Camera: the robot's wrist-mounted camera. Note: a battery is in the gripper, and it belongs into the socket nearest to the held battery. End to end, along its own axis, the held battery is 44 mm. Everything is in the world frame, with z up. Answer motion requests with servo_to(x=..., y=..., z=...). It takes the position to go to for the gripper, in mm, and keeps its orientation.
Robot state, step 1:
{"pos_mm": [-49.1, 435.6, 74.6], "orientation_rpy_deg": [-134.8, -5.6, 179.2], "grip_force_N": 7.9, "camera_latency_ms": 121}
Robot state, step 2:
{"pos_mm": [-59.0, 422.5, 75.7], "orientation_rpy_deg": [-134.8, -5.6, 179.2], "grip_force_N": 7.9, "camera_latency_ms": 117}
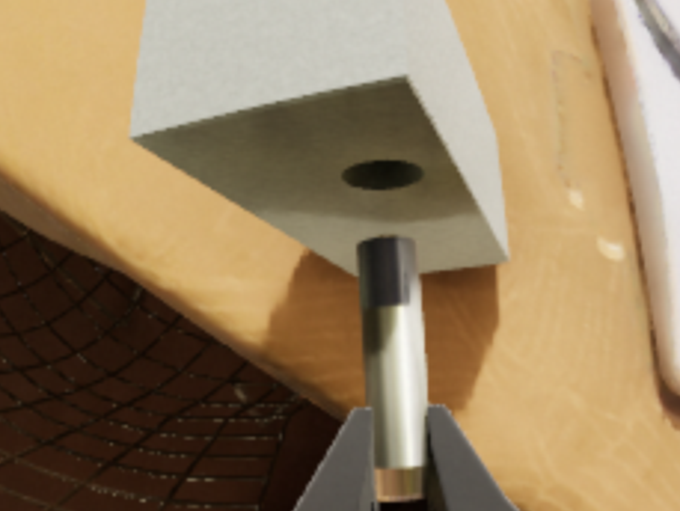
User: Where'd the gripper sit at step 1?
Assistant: [-49.1, 435.6, 74.6]
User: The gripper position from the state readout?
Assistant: [-59.0, 422.5, 75.7]
